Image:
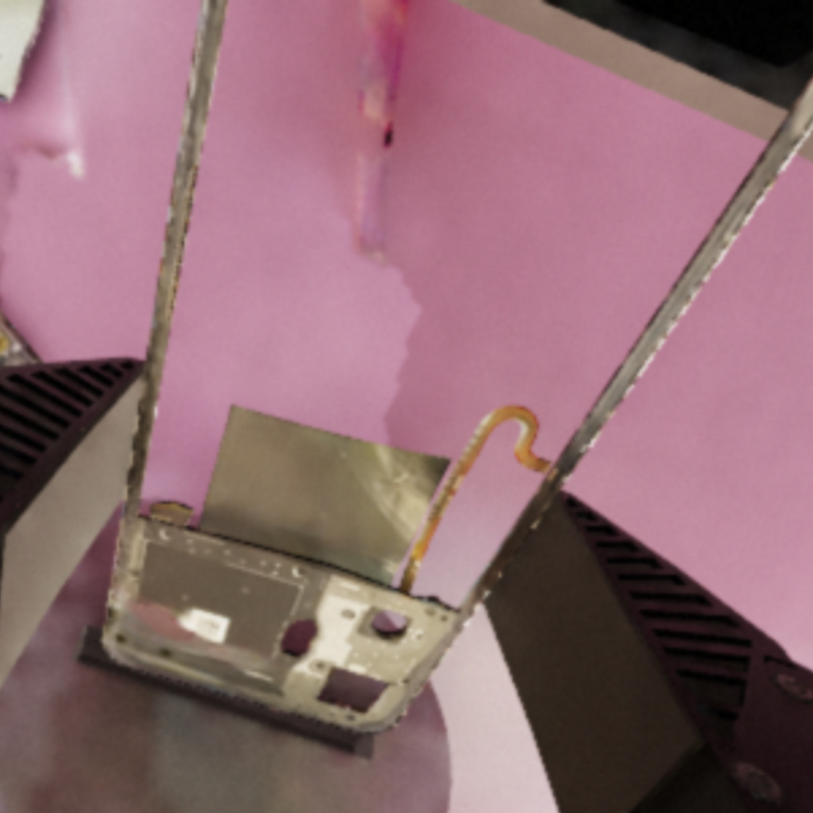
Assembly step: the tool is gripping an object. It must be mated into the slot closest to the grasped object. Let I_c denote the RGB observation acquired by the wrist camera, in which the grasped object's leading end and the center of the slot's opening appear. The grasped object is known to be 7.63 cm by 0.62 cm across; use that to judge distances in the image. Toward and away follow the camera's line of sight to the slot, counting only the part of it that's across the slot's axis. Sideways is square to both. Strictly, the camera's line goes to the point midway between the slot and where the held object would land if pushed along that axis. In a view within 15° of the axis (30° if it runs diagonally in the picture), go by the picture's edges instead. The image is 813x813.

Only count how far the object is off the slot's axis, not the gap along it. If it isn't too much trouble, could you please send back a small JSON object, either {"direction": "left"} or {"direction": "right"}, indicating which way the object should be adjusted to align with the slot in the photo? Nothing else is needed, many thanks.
{"direction": "left"}

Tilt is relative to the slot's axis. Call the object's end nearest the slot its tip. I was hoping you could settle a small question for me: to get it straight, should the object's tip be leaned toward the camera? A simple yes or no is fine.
No

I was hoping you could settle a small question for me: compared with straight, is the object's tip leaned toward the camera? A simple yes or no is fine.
Yes

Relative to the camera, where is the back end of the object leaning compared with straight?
Away from the camera

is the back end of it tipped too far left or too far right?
left

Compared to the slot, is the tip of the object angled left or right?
Right.
